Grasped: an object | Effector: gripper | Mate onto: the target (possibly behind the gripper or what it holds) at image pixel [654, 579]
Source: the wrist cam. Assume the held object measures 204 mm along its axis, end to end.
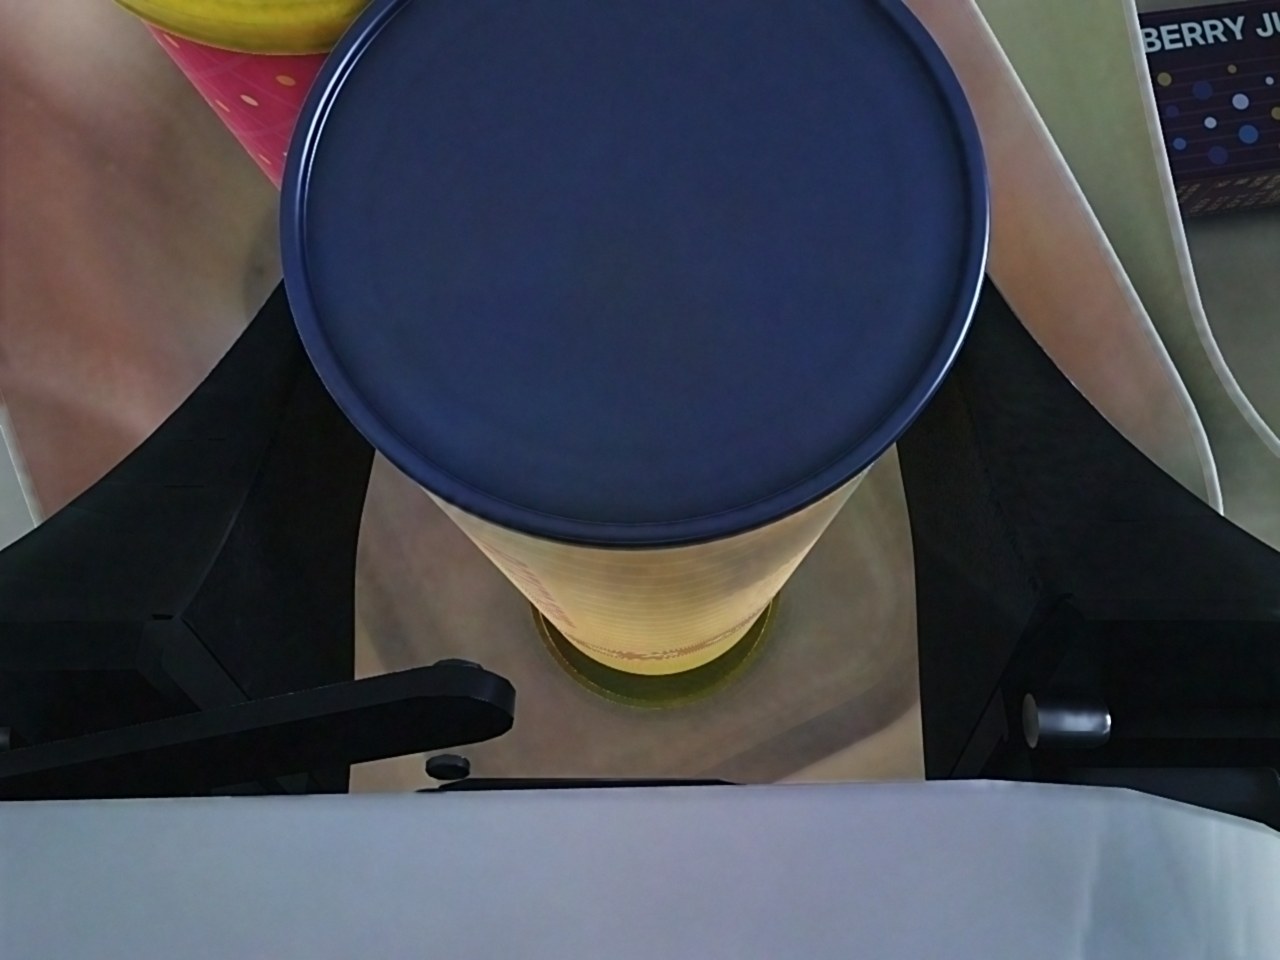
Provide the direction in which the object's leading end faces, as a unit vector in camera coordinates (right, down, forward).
[0.02, 0.23, 0.97]
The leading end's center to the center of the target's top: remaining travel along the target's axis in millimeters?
Hard to tell when looking along the axis: roughly 0 to 15 mm. A look from the side would help.
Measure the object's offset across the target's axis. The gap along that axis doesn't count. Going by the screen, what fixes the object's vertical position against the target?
Bring it lower
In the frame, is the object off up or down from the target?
up
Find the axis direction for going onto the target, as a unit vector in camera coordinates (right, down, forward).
[0.04, 0.18, 0.98]
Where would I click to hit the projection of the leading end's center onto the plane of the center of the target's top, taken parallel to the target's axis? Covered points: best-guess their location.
(654, 555)
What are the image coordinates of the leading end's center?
(653, 551)
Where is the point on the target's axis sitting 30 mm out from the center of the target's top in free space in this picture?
(651, 568)
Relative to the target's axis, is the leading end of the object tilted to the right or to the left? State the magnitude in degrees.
1 deg left
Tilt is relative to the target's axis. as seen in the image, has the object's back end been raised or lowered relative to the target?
it's been raised.
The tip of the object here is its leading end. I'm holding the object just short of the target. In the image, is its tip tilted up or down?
Down
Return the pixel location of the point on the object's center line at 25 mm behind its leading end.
(652, 535)
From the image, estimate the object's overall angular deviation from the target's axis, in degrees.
3
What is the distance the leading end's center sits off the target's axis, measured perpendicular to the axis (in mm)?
6.9
